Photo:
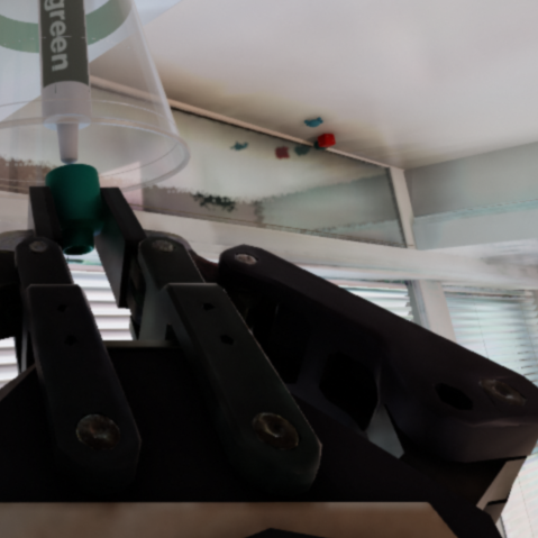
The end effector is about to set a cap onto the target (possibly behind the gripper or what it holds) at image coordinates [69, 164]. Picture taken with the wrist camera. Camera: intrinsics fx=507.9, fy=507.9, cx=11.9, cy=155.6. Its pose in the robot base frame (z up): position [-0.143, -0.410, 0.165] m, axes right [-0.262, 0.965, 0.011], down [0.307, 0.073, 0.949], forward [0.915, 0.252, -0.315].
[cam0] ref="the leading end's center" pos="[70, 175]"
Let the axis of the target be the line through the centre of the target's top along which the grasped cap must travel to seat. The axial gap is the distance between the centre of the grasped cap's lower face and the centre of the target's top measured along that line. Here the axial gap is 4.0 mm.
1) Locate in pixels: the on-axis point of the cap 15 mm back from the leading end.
[74, 215]
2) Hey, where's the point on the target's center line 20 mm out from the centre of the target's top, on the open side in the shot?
[72, 221]
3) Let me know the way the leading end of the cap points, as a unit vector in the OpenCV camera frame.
[-0.02, -0.86, 0.52]
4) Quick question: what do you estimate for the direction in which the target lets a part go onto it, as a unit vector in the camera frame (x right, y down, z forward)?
[-0.01, -0.95, 0.32]
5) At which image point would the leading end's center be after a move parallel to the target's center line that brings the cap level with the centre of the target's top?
[70, 163]
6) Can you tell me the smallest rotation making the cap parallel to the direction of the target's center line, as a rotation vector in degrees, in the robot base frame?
[-3, 12, 0]
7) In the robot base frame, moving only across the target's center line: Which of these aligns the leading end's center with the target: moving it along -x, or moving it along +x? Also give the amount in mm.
0.4 mm +x
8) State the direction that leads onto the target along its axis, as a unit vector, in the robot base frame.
[0.00, 0.00, -1.00]
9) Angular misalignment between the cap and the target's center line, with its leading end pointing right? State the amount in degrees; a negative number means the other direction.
-2
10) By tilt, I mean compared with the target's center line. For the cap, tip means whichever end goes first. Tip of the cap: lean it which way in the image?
Right
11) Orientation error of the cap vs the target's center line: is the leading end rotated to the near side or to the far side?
far side
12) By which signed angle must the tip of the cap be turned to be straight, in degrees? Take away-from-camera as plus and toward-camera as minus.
-13°
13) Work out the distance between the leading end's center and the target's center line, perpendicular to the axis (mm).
0.4
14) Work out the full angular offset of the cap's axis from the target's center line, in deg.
13
